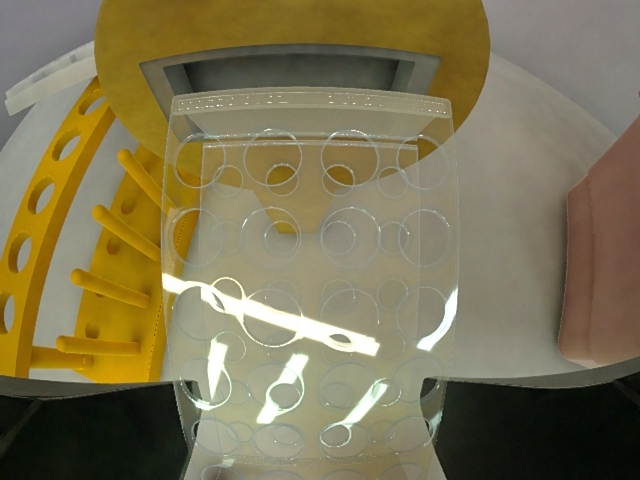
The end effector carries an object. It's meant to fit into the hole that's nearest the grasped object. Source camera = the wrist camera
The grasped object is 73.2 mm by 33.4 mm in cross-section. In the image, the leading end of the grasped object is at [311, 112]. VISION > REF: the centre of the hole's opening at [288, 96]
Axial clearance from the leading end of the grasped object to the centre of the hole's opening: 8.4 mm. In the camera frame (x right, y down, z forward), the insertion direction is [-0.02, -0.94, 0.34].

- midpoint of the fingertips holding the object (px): [310, 383]
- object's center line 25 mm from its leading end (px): [310, 194]
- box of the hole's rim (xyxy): [162, 61, 416, 136]
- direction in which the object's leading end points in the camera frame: [0.00, -1.00, -0.01]
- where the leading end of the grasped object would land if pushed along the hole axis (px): [311, 94]

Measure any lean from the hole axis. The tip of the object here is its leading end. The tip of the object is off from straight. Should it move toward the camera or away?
away

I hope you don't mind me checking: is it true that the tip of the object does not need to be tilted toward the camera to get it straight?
Yes

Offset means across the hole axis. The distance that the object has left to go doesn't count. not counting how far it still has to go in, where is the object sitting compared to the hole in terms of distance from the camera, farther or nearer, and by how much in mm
nearer, 1.2 mm

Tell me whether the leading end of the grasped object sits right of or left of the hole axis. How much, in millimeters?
7.3 mm right

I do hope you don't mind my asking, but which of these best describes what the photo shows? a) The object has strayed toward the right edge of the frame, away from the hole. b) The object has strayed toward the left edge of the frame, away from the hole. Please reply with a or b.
a
